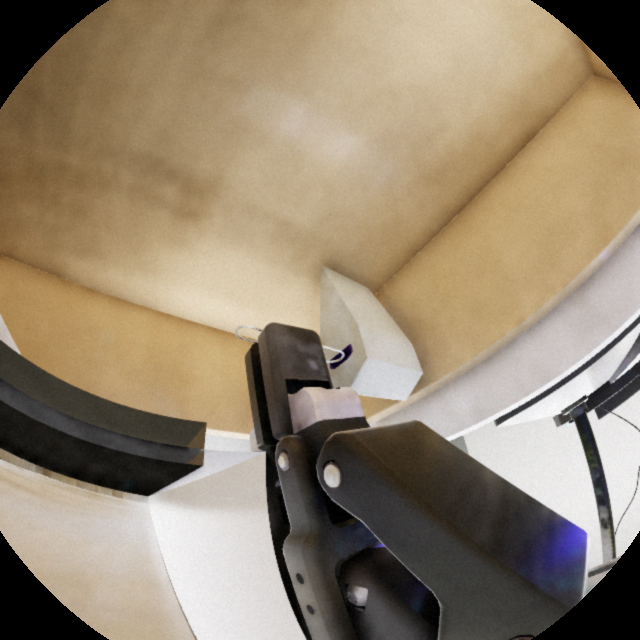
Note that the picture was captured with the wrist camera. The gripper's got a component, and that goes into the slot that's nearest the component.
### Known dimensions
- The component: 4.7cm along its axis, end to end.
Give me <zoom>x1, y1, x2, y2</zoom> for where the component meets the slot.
<zoom>290, 310, 390, 410</zoom>
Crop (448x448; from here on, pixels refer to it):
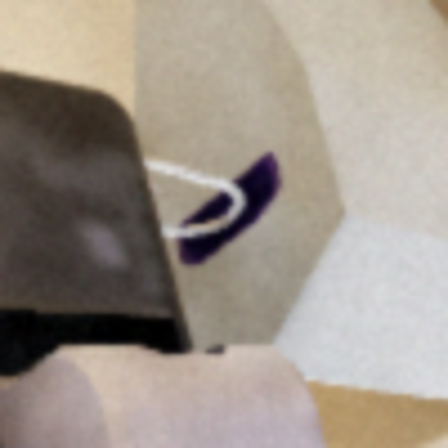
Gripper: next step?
Move the component 4.5 mm farther from the camera. Then slide it straight in.
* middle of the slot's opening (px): [227, 214]
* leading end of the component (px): [233, 219]
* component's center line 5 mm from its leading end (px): [191, 207]
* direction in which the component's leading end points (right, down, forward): [0.81, 0.30, 0.51]
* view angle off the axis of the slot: 52.3 degrees
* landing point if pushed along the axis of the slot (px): [253, 224]
